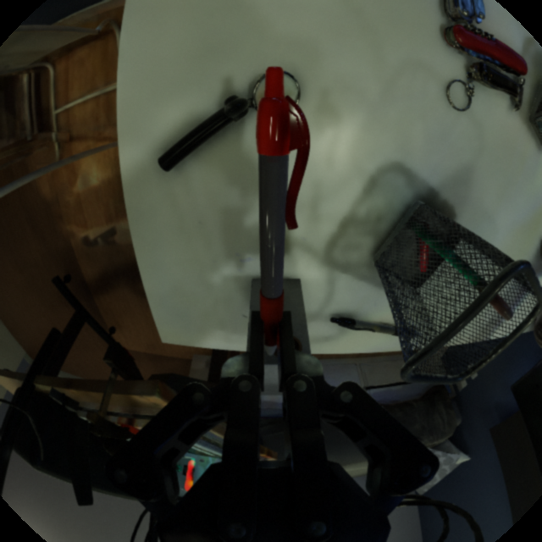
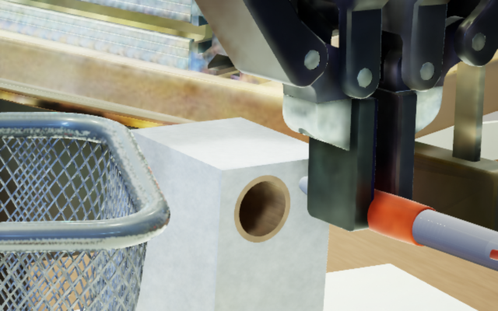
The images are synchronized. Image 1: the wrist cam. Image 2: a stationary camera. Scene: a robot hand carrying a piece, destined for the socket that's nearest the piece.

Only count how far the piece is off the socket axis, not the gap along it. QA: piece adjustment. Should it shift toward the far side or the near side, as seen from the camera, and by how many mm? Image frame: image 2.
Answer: Near side, 6.4 mm

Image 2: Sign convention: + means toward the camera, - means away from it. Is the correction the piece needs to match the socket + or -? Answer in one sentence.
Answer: The correction is +.

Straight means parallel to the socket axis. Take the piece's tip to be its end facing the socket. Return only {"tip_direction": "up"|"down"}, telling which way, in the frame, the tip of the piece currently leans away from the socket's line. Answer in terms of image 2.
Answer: {"tip_direction": "down"}

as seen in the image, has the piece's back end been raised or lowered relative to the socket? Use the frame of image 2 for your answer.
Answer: it's been raised.

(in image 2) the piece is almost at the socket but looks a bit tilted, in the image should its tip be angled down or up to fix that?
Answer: its tip should be angled up.

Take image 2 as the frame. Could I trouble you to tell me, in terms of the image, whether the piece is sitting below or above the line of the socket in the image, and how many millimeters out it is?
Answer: Above, 11.7 mm

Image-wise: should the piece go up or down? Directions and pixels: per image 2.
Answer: Down
